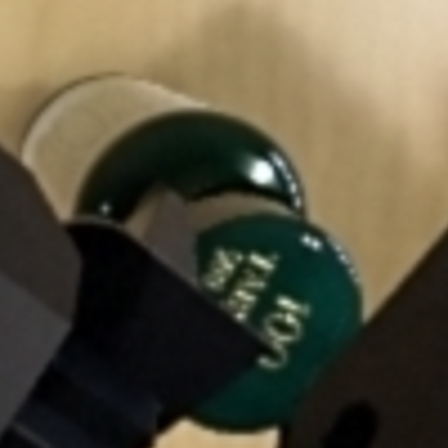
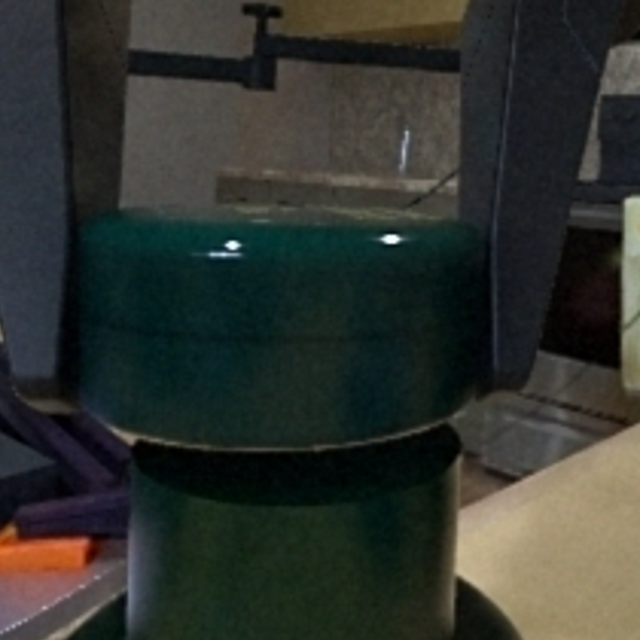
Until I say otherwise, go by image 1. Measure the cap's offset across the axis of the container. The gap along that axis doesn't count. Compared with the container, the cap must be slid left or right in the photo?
Right
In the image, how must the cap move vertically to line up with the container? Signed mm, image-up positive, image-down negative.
+5.8 mm
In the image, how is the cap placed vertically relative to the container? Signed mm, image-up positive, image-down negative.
-5.8 mm
